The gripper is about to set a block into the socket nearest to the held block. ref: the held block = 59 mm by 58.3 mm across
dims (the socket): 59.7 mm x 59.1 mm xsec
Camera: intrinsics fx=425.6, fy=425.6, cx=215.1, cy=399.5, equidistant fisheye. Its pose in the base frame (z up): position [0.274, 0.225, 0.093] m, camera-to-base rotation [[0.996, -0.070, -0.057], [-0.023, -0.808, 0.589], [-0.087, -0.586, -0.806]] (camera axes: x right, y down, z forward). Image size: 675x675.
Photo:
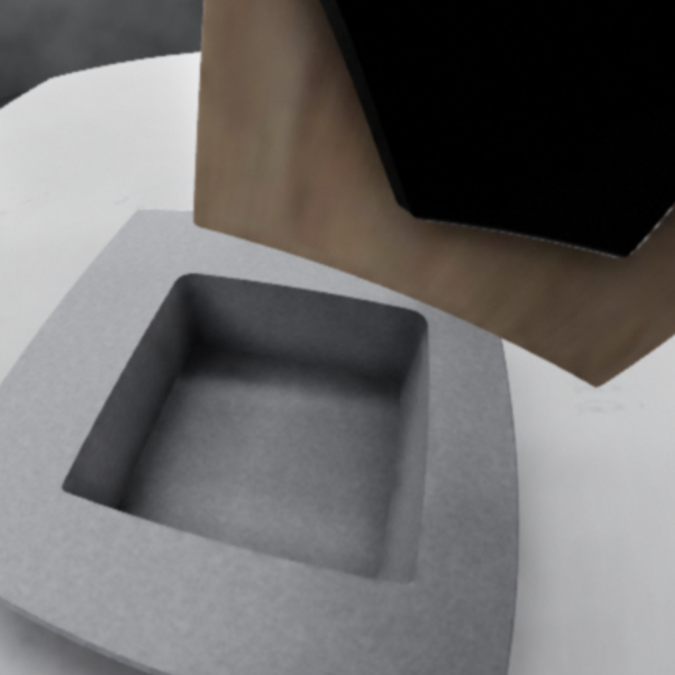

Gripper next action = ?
Swing the block's top 12 deg to the left and 9 deg away from the viewer, pivoting on its lower end. Shift the block 20.8 mm to the left and 22.2 mm toward the viewer. Then push it straight in.
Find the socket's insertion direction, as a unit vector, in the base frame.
[0.00, 0.00, -1.00]
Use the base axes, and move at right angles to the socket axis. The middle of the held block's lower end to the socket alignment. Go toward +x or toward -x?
-x
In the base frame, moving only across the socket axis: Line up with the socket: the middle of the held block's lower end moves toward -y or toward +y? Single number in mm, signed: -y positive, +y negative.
13.7
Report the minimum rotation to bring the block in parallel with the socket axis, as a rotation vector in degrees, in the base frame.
[-13, -9, 0]
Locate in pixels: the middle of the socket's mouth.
(272, 388)
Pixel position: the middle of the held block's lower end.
(428, 176)
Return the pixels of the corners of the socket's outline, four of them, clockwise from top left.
(181, 271), (427, 313), (413, 585), (59, 489)
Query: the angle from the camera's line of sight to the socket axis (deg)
37 deg
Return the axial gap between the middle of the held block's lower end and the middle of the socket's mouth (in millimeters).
35.2 mm
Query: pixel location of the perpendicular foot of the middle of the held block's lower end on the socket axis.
(274, 216)
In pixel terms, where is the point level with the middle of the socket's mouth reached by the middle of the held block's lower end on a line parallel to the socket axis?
(390, 329)
